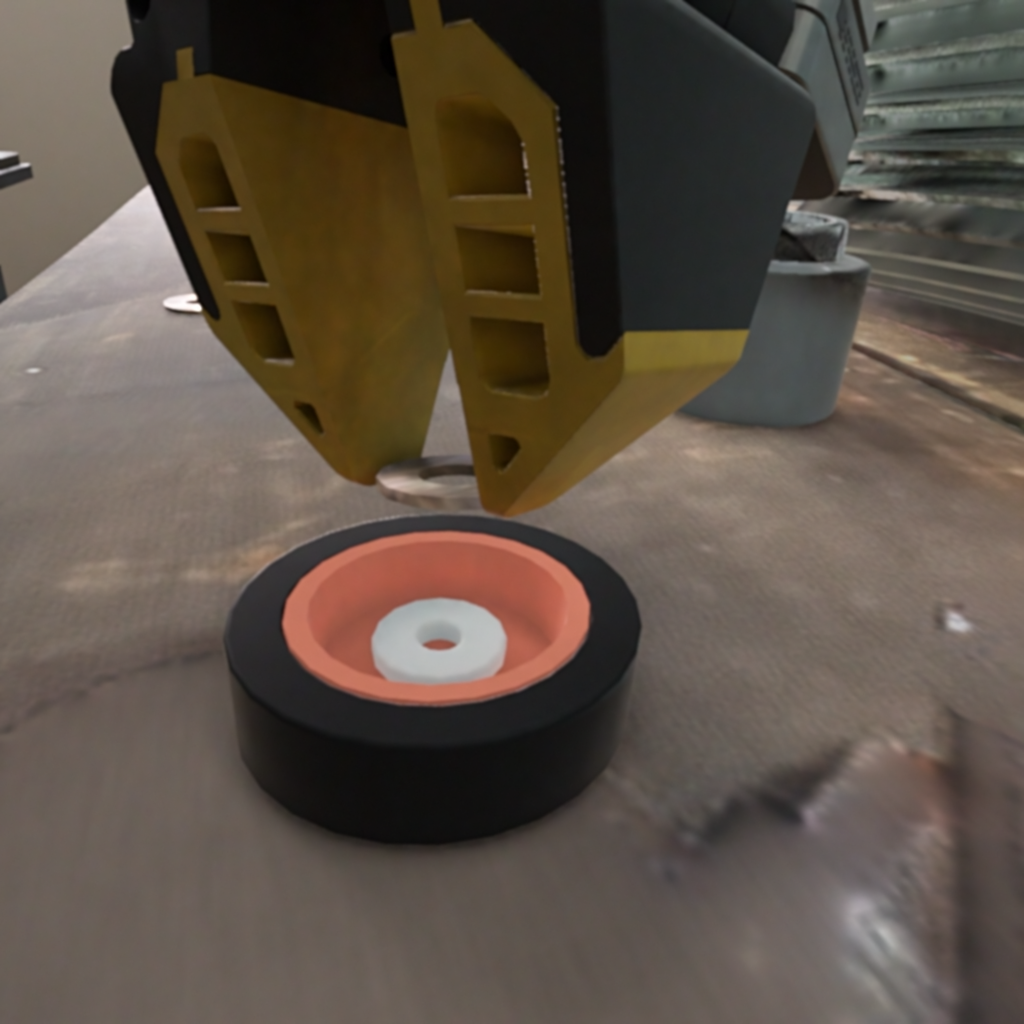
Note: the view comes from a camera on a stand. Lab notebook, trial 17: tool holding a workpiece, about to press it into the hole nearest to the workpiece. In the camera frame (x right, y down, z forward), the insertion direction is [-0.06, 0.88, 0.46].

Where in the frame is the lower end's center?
[458, 486]

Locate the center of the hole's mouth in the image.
[440, 602]

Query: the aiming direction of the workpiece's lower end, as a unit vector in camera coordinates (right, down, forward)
[-0.02, 0.95, 0.31]

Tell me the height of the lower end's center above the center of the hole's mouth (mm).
21.4

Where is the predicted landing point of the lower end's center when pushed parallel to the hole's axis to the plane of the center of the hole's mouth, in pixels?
[454, 594]

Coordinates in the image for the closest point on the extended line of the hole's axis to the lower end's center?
[442, 492]

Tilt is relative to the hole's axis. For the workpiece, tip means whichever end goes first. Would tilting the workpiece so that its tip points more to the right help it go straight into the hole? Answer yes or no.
no

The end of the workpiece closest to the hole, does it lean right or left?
It leans right.

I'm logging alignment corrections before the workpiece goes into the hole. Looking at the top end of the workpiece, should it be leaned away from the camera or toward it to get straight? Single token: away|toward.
toward

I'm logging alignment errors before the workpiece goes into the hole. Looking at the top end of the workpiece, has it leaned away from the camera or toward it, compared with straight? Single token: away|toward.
away

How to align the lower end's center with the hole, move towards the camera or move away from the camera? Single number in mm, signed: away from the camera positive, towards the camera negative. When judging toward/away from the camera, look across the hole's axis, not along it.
-2.5

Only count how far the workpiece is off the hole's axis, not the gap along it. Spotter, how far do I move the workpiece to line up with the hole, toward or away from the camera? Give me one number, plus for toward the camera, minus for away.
+2.5 mm
